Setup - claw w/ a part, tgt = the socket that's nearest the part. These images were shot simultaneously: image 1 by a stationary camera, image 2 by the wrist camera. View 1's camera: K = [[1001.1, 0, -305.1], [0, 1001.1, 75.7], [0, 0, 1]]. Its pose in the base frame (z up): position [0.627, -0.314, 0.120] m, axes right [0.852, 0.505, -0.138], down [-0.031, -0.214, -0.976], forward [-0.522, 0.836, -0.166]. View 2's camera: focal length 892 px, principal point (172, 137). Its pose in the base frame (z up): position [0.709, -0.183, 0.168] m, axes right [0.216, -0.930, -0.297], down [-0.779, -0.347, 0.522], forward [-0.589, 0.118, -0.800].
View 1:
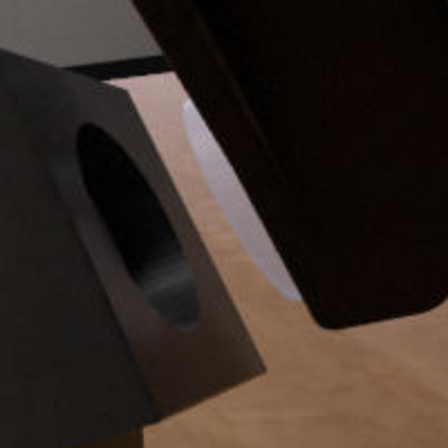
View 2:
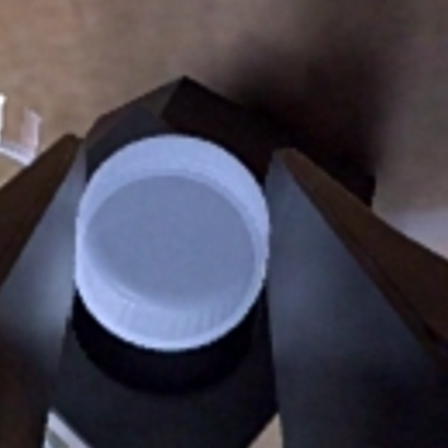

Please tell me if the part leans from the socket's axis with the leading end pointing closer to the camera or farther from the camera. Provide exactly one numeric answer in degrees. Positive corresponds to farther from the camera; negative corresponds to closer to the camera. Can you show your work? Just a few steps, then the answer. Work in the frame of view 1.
If it were straight, the part would be seen about 79° from end-on
It's seen about 79° from end-on
Its back end leans 79 - 79 = 0°
So: 0
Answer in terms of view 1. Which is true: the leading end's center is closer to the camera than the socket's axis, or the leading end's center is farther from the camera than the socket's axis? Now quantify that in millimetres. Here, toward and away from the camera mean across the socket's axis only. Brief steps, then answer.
View 1: leading end at (242, 197), socket at (138, 222)
View 2: leading end at (168, 254), socket at (165, 298)
Let g be the gap along the axis, d the offset away from view 1's camera, and s the offset downward in view 1
s ≈ 1.9 mm
In view 1 it looks 12.9 mm out along the axis: 0.96 g + 0.27 d = 12.9
In view 2 it looks -0.8 mm across the axis (right is positive): -0.9 d + 0.44 s = -0.8
Solving: g = 12.9 mm, d = 1.8 mm
So: 1.8 mm farther
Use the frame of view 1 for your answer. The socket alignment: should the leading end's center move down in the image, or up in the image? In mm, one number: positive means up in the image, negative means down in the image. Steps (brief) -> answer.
Leading end at (242, 197), socket at (138, 222)
Gap along the axis ≈ 12.8 mm
Pushed straight in, it lands at (148, 234)
Its miss has a component of 14.4 px down in the image
Scale that way ≈ 7.74 px/mm
Offset = 14.4 / 7.74 = 1.9 mm
So: 1.9
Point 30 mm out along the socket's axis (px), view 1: (376, 127)
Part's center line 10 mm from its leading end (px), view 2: (173, 228)
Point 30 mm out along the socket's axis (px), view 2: (179, 225)
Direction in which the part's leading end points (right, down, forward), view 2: [-0.07, 0.46, 0.88]
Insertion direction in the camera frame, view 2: [-0.06, 0.47, 0.88]
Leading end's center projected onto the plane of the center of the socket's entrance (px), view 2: (163, 282)
